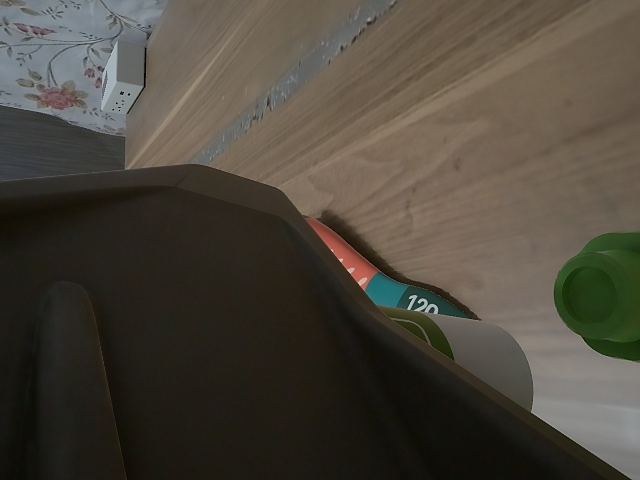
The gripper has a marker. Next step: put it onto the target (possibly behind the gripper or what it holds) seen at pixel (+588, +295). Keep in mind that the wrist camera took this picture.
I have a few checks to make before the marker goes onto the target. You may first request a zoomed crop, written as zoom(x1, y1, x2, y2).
zoom(280, 120, 640, 480)
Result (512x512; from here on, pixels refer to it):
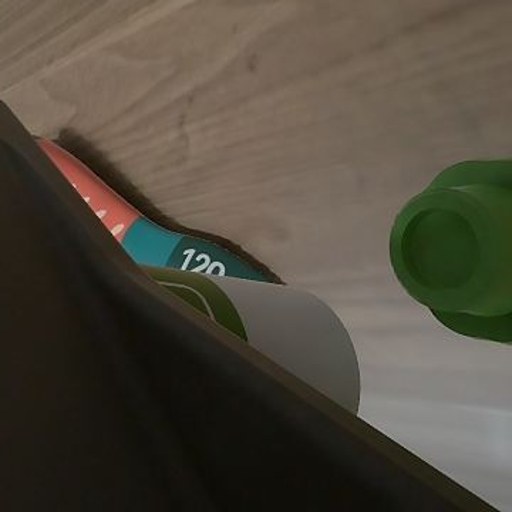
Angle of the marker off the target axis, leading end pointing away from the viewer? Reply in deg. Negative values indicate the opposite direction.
4.3
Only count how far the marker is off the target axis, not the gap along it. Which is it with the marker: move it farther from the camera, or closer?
Move it closer to the camera, 14.4 mm.
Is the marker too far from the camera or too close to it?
Too far from the camera, by 14.4 mm.
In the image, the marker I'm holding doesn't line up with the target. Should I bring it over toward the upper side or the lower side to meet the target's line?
upper
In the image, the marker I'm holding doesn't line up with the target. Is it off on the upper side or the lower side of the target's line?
lower
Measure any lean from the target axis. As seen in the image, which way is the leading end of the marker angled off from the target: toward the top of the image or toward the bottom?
bottom
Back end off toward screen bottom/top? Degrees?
Toward screen top, 6.6°
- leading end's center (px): x=284, y=377
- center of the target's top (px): x=438, y=249
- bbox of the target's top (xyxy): [383, 187, 500, 313]
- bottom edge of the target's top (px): x=448, y=313
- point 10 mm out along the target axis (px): x=360, y=249
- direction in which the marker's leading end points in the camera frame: [0.82, 0.18, 0.54]
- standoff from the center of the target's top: 5.1 mm
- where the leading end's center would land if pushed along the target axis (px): x=321, y=373
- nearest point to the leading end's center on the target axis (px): x=400, y=249
